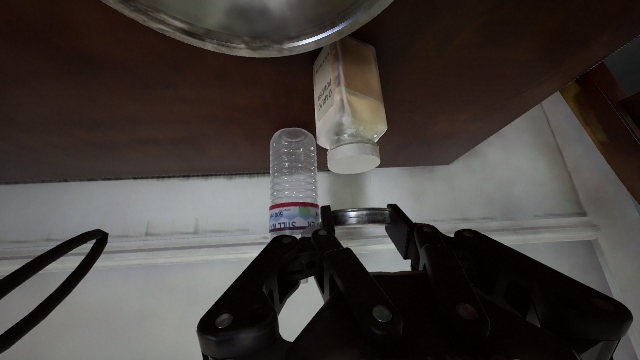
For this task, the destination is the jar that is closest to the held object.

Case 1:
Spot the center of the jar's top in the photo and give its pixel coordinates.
(353, 165)
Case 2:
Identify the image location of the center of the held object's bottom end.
(358, 210)
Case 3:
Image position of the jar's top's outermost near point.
(352, 155)
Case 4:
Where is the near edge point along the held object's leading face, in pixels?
(358, 207)
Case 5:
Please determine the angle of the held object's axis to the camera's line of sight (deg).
85°
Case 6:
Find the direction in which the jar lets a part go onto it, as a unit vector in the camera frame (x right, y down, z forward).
[-0.05, -0.95, 0.31]
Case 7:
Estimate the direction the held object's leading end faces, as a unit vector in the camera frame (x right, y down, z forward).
[-0.02, -0.98, 0.22]
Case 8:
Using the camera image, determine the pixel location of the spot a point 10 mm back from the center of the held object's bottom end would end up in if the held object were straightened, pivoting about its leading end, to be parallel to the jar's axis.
(360, 224)
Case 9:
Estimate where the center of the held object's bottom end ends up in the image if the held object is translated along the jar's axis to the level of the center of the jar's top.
(354, 166)
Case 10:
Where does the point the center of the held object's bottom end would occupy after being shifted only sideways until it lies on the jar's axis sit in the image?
(358, 210)
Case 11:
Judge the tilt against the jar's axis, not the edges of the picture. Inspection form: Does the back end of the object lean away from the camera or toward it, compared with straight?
The back end leans 5° away from the camera.
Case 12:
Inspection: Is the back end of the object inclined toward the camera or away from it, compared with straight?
The back end is inclined 5° away from the camera.
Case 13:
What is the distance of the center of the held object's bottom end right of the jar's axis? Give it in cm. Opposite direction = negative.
0.01
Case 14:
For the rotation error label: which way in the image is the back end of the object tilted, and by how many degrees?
Left, 3°
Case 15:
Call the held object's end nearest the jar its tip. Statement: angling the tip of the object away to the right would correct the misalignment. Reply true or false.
false
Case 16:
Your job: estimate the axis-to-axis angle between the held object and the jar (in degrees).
6°
